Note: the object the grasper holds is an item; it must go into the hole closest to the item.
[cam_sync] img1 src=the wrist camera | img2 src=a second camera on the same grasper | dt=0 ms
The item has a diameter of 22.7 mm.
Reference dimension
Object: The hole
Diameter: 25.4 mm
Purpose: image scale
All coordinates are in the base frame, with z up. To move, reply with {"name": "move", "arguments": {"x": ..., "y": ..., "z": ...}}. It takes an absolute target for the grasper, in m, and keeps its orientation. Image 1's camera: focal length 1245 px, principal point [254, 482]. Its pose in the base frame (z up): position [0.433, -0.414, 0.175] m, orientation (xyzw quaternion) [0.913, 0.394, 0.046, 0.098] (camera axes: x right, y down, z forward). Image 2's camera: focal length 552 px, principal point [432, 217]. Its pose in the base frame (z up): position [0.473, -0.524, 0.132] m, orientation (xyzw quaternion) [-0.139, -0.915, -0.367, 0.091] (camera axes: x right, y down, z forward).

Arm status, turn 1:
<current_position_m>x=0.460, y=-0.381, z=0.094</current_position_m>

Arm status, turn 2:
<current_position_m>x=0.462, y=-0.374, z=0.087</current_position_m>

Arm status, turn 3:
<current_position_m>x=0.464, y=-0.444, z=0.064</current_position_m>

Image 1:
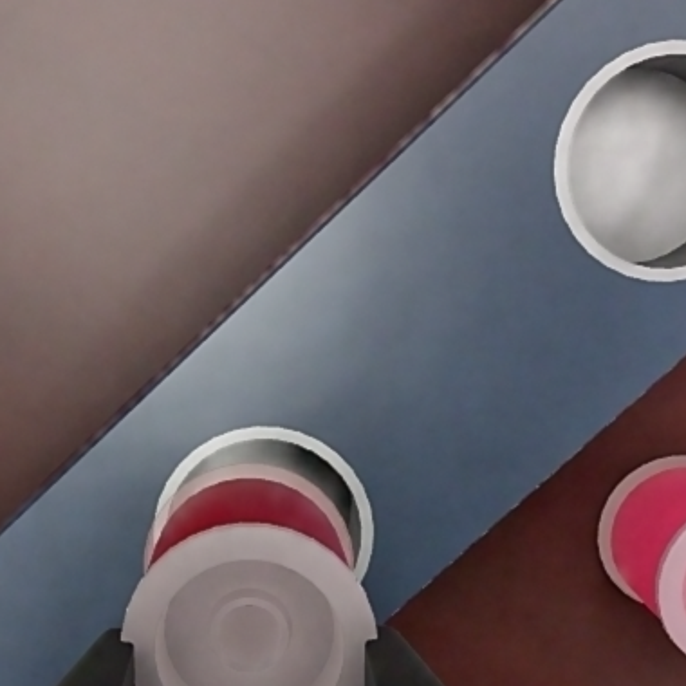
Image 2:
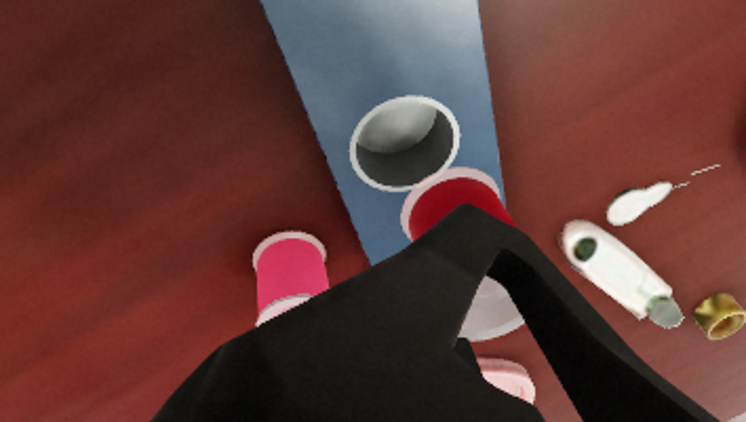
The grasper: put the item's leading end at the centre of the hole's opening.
{"name": "move", "arguments": {"x": 0.468, "y": -0.445, "z": 0.039}}
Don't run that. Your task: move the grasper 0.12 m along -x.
{"name": "move", "arguments": {"x": 0.344, "y": -0.444, "z": 0.064}}
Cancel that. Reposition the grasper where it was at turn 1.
{"name": "move", "arguments": {"x": 0.460, "y": -0.381, "z": 0.094}}
